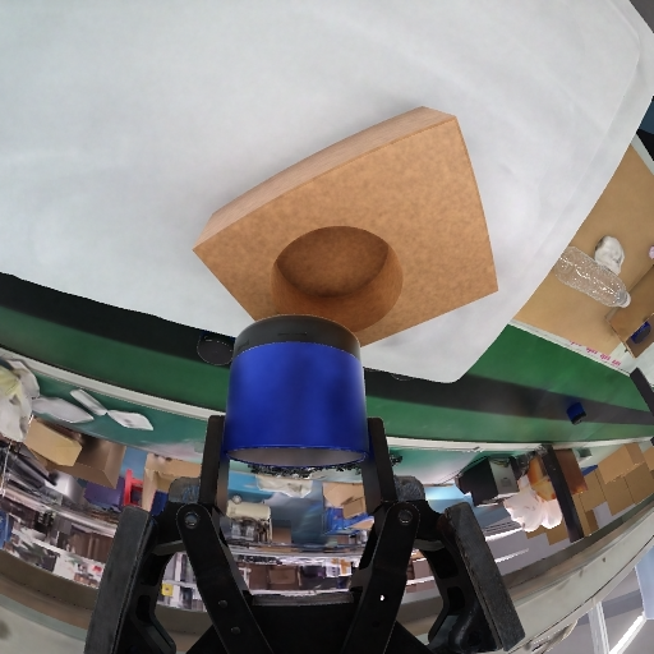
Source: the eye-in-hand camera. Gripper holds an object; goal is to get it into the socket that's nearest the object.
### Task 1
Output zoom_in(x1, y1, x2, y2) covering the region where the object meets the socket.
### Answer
zoom_in(70, 100, 460, 490)
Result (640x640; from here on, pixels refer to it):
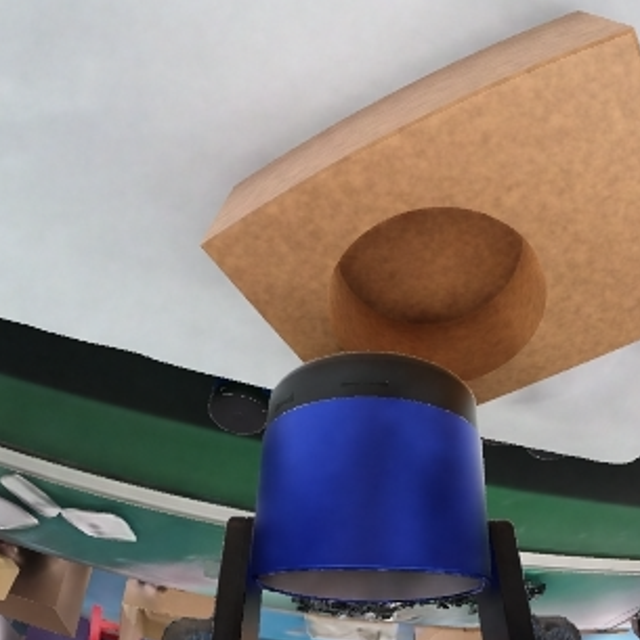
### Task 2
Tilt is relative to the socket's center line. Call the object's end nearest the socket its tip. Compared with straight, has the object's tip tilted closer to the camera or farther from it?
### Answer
Closer to the camera.
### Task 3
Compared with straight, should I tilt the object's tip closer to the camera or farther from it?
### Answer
Farther from the camera.
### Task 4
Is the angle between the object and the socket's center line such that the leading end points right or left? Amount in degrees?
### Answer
2° right
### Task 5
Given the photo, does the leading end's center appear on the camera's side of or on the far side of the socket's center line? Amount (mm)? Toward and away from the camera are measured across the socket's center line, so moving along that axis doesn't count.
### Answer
21.0 mm to the far side
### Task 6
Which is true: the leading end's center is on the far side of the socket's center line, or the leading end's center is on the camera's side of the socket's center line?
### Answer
far side
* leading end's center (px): (372, 399)
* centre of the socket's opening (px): (438, 307)
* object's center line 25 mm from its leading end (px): (371, 481)
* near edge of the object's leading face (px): (362, 346)
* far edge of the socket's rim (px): (438, 387)
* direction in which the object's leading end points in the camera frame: [-0.03, -0.85, 0.53]
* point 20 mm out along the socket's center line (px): (444, 355)
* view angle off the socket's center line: 37°
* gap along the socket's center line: 13.6 mm
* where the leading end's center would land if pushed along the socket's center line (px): (373, 367)
